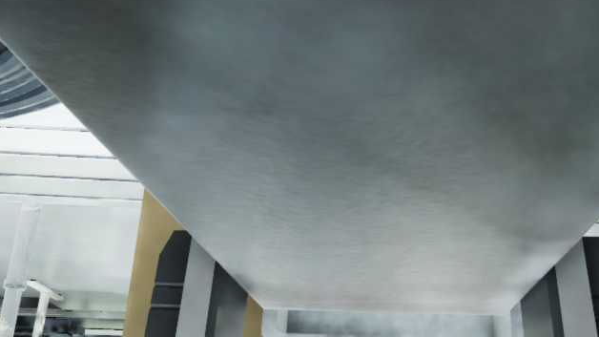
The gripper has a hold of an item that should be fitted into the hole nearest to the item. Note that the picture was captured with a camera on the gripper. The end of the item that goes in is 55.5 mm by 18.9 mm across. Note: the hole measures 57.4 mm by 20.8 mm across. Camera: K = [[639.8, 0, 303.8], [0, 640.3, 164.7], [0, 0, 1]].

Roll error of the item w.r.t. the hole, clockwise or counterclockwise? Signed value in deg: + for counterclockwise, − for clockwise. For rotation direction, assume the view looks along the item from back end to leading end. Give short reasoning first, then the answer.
Across its leading end, its midline runs from (265, 269) to (505, 273)
Matched to the hole, that would run from (265, 270) to (505, 272)
So it's rolled about 1° clockwise
Answer: -1
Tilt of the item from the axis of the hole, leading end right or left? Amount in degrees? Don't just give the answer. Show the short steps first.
Leading end at (381, 271)
50 mm back along its center line: (369, 197)
If it were straight, that would be at (389, 196)
The difference has a component of 20.6 px left
At about 6.36 px/mm, that's 20.6 / 6.36 = 3.2 mm
Its back end leans asin(3.2 / 50) = 4° that way, so its leading end points right
Answer: 4° right
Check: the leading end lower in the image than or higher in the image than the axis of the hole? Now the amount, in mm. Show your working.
Leading end at (381, 271), hole at (392, 294)
Gap along the axis ≈ 15.5 mm
Pushed straight in, it lands at (380, 286)
Its miss has a component of 8.2 px up in the image
Scale that way ≈ 3.98 px/mm
Offset = 8.2 / 3.98 = 2.1 mm
Answer: 2.1 mm higher
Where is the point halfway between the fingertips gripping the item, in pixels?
(380, 234)
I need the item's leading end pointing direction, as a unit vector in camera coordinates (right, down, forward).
[0.15, 0.39, 0.91]
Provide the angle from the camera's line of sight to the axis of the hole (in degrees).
12
